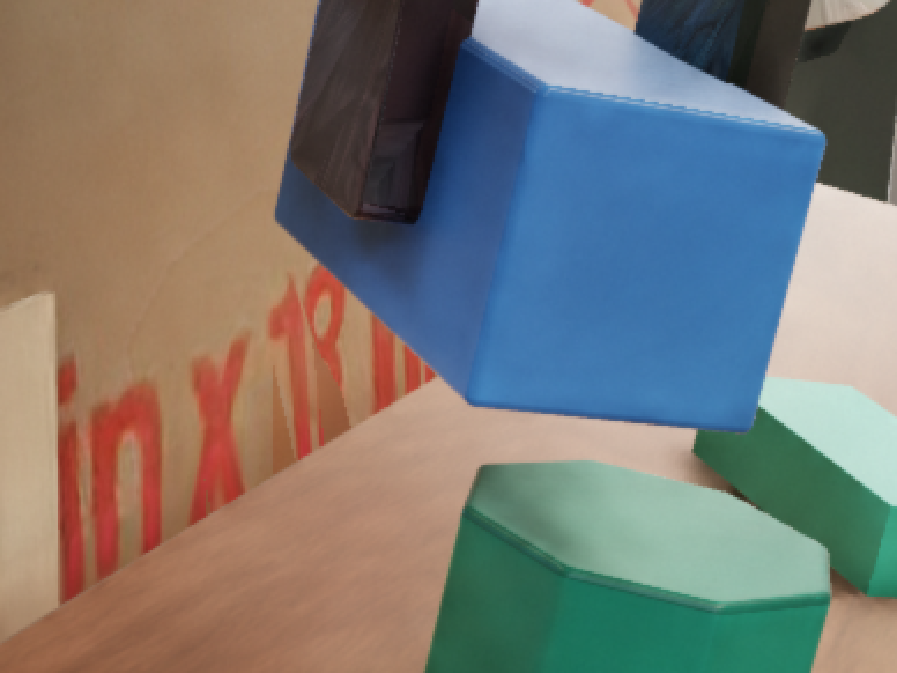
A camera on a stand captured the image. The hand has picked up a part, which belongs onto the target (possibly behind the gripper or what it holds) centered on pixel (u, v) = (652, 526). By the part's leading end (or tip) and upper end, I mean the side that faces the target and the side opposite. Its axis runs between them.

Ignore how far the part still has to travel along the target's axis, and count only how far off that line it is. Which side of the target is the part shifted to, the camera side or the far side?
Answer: The far side, 2.4 mm.
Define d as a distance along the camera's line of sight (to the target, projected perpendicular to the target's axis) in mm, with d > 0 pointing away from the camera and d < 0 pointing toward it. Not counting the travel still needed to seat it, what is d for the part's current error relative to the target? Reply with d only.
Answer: 2.4
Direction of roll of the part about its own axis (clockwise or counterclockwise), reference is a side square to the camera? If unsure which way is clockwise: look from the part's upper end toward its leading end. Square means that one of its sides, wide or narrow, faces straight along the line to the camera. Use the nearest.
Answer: counterclockwise
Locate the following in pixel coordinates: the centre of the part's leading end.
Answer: (495, 322)
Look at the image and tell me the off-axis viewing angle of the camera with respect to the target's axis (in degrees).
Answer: 72°
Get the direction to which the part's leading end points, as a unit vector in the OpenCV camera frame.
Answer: [-0.24, 0.94, 0.26]
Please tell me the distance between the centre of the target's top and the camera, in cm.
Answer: 26.6 cm
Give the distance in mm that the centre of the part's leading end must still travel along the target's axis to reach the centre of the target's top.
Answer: 16.0 mm
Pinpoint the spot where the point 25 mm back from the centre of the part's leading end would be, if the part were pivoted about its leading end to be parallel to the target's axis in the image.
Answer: (553, 78)
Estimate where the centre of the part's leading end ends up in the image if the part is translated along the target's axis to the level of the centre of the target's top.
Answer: (459, 472)
